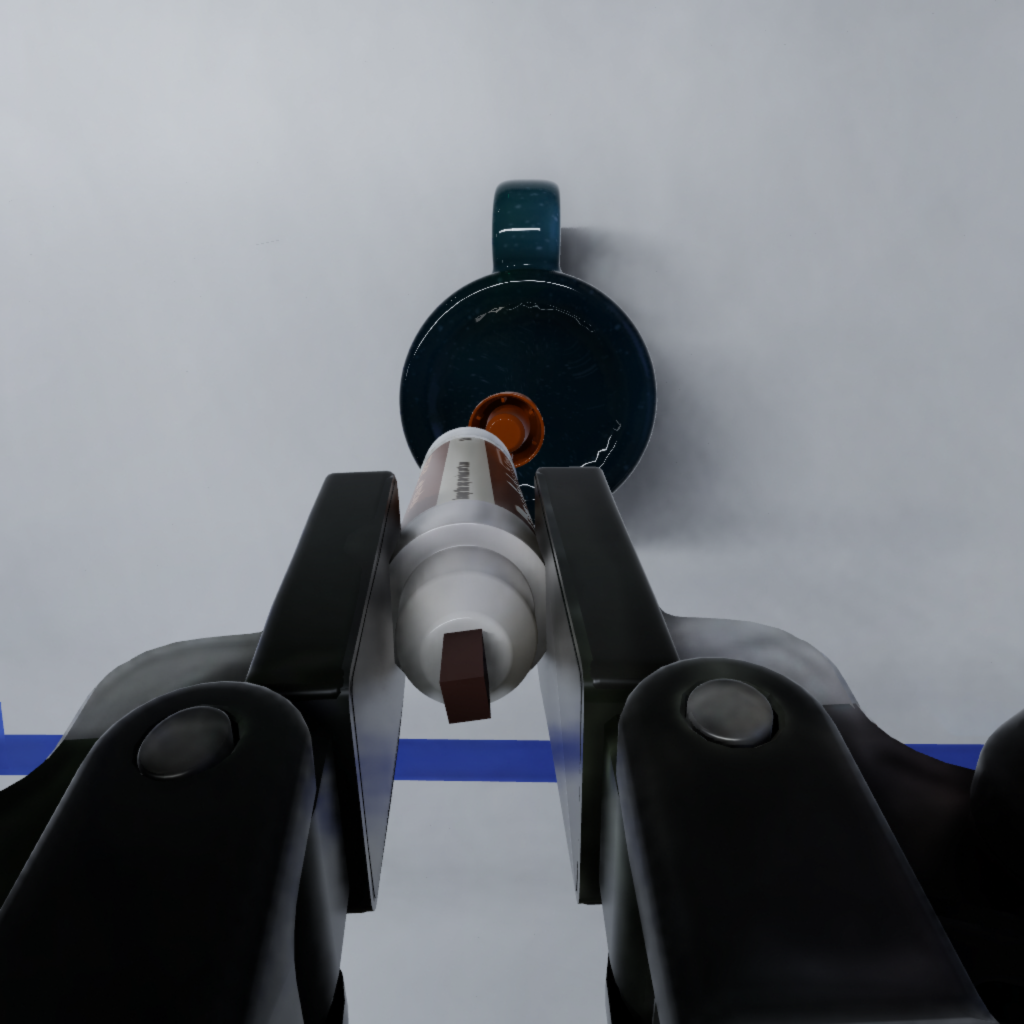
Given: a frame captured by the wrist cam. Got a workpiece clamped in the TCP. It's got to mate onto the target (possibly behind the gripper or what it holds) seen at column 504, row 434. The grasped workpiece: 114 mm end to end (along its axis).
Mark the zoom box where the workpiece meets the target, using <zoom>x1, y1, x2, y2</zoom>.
<zoom>390, 360, 570, 540</zoom>
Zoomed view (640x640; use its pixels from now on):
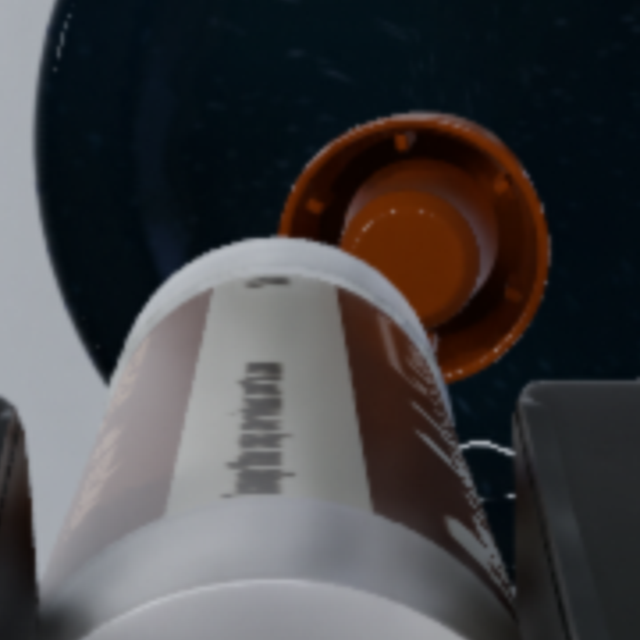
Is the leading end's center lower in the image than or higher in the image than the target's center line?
Lower
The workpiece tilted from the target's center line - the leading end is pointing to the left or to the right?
Left
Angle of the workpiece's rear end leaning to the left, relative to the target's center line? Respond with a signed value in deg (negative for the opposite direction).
-5
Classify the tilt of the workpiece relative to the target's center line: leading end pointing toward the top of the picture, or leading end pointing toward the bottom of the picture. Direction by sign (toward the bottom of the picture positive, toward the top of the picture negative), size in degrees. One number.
1
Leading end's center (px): x=278, y=397
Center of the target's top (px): x=408, y=263
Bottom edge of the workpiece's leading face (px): x=280, y=554
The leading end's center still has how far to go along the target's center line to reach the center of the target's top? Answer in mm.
Can't tell exactly from nearly end-on: about 15 to 35 mm. A side view would help.
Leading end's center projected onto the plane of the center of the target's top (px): x=318, y=328
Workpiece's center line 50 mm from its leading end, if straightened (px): x=157, y=603
